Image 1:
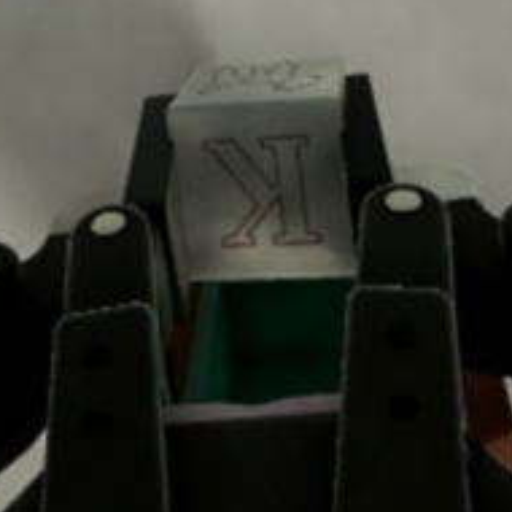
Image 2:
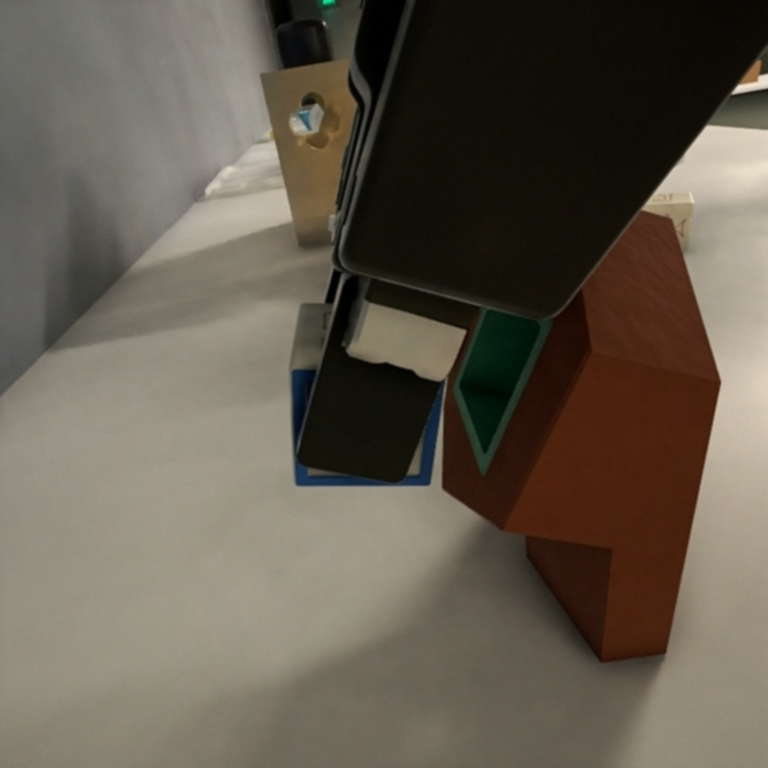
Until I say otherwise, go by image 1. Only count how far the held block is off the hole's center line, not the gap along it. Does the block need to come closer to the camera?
Yes.
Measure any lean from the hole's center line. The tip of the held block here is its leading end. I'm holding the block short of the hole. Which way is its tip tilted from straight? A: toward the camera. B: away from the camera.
A
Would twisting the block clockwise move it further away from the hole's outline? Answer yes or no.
Yes
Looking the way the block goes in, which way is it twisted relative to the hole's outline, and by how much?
Clockwise, 2.5°
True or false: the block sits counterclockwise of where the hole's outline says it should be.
False.
